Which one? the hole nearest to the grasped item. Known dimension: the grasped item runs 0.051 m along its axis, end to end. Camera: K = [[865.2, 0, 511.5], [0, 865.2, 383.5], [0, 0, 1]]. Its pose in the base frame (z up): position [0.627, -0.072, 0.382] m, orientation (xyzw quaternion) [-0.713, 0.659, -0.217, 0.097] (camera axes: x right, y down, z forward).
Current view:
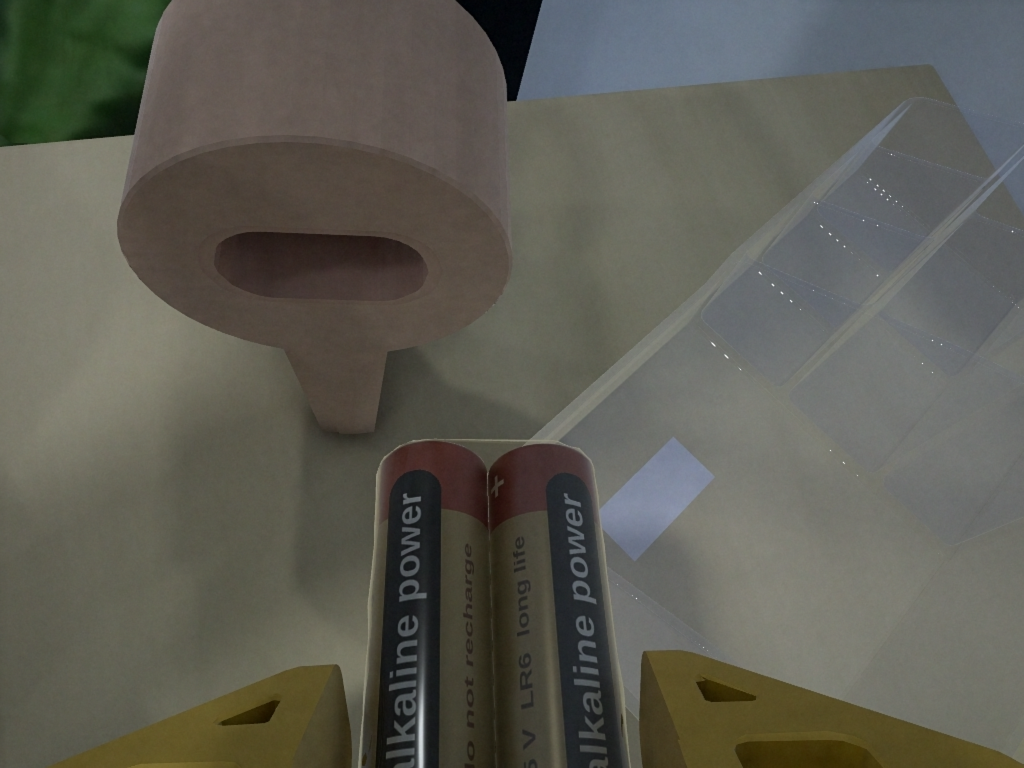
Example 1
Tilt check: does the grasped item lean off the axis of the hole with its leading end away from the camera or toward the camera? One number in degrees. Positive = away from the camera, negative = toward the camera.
13
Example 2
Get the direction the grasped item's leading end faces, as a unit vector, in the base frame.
[0.97, 0.04, -0.22]
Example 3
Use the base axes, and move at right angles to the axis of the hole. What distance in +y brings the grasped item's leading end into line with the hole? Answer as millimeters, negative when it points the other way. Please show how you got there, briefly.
Move right ≈ -24.4 mm, along [0.07, -1.00, 0.05]
Move away from the camera ≈ 11.2 mm, along [0.00, -0.05, -1.00]
y: -24.4 × -1.0 + 11.2 × -0.05 = 23.8 mm
So: 23.8
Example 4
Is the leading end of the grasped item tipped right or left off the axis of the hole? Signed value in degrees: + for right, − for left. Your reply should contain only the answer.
1
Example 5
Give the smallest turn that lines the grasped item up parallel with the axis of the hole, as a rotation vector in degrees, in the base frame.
[1, -13, 2]
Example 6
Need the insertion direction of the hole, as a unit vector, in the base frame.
[1.00, 0.07, 0.00]
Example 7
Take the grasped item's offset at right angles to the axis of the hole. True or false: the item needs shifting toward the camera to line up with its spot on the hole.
False
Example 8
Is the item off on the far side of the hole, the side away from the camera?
No
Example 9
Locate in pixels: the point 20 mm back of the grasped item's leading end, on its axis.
[492, 603]
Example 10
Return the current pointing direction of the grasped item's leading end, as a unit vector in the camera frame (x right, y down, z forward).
[-0.04, -0.78, 0.62]
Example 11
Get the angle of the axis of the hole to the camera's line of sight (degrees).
58
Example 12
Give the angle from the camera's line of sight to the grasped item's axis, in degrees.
57
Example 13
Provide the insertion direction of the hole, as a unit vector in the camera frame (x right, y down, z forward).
[-0.03, -0.90, 0.43]
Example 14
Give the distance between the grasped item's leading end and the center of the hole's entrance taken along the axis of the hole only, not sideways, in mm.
35.9
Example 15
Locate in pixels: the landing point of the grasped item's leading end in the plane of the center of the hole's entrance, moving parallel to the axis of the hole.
[484, 235]
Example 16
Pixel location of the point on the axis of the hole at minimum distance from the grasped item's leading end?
[306, 485]
